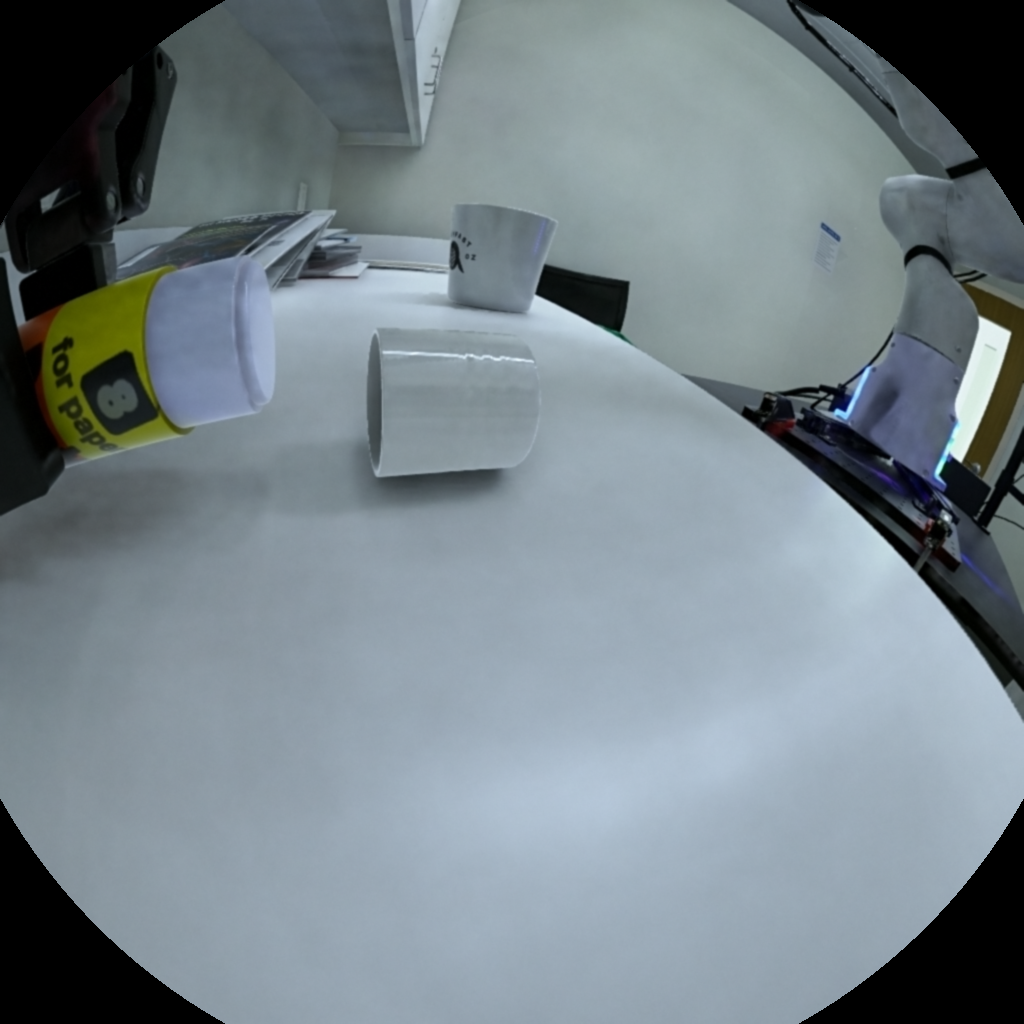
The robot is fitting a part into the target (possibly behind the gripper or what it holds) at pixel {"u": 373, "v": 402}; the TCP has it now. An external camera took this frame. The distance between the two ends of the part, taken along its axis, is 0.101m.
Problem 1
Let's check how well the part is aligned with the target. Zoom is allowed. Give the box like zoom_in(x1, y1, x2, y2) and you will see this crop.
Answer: zoom_in(0, 0, 580, 580)
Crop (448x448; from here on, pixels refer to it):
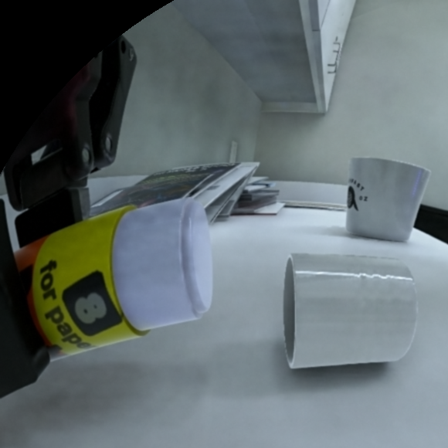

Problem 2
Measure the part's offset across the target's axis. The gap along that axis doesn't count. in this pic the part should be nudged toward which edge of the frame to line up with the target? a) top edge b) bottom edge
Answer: b

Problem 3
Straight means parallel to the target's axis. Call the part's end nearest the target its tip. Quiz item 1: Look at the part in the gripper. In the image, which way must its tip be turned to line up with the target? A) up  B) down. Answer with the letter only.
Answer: B

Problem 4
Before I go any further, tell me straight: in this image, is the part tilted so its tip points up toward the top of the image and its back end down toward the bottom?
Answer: Yes

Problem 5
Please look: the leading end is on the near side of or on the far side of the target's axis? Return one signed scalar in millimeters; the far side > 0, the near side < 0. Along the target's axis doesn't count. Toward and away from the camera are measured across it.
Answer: -8

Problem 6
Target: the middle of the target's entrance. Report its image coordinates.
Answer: (288, 310)

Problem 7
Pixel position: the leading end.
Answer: (204, 256)

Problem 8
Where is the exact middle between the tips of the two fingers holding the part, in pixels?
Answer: (51, 347)

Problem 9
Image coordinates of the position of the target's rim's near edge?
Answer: (295, 316)

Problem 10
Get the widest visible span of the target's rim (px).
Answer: 107 px

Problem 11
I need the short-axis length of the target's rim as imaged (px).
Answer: 12 px

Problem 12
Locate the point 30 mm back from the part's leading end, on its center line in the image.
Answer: (88, 284)

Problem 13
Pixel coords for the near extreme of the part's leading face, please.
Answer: (192, 250)

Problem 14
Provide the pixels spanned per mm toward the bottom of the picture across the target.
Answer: 3.9

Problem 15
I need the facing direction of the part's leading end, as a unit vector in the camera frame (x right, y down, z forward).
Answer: [0.92, -0.17, 0.37]

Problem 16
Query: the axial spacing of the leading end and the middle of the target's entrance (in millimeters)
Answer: 20 mm

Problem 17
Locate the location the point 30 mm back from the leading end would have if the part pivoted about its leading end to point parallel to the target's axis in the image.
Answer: (85, 274)

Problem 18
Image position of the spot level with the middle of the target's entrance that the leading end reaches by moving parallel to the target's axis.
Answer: (293, 252)
